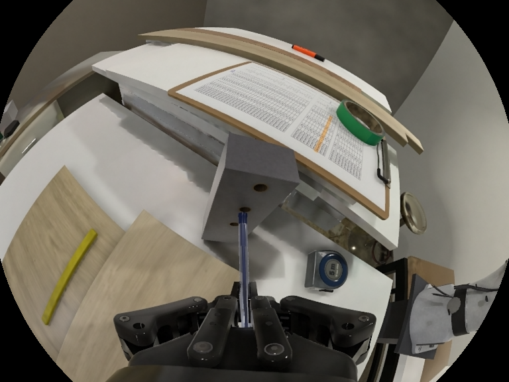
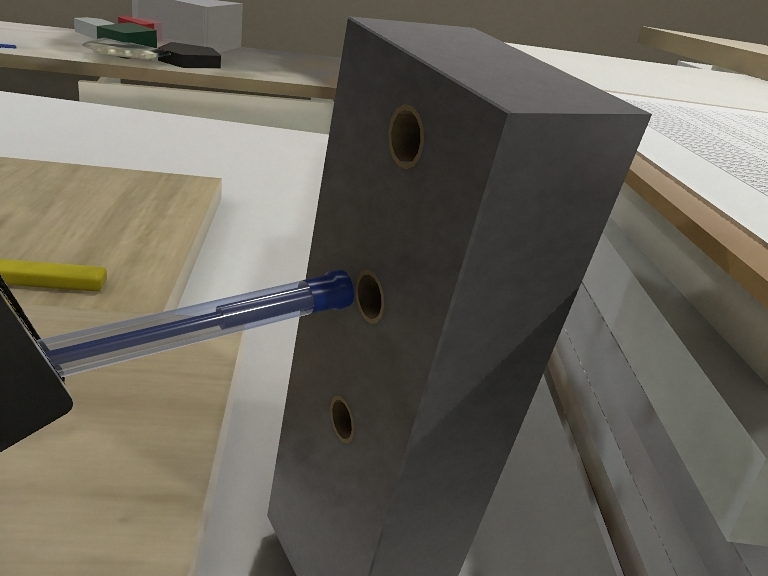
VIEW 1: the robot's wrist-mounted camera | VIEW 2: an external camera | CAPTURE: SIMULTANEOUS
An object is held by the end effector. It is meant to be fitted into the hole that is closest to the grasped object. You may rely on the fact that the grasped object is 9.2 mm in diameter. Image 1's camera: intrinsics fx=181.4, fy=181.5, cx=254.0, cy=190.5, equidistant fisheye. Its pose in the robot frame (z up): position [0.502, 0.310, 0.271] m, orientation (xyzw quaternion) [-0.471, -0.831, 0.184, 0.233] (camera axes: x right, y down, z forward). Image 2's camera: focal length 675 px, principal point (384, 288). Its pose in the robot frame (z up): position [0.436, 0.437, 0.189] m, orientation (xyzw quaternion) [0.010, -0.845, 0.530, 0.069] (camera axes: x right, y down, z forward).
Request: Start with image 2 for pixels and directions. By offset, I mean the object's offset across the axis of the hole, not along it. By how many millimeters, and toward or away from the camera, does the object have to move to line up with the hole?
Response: 1.1 mm toward the camera.
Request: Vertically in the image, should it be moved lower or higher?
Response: Lower
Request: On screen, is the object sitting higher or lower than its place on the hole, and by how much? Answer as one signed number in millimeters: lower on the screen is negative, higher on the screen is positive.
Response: +2.9 mm
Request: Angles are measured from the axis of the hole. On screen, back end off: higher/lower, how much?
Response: Lower, 5°
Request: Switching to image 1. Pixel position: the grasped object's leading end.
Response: (242, 214)
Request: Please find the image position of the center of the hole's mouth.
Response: (244, 209)
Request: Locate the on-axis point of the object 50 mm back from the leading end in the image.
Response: (243, 268)
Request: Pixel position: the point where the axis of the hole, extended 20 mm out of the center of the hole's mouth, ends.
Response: (244, 229)
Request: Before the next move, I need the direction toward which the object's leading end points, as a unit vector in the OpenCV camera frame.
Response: [-0.04, -0.88, 0.47]
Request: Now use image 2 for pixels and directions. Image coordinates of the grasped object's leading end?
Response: (344, 288)
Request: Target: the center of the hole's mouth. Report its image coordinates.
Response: (369, 296)
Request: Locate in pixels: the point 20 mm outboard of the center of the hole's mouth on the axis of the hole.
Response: (291, 309)
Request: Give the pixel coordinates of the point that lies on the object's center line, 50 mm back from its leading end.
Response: (121, 341)
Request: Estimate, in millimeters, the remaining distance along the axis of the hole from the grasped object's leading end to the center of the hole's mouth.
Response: 5.7 mm
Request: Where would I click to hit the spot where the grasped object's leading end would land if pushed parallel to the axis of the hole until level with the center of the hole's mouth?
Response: (365, 284)
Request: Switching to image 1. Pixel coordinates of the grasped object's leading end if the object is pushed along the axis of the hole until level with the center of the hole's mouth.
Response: (242, 208)
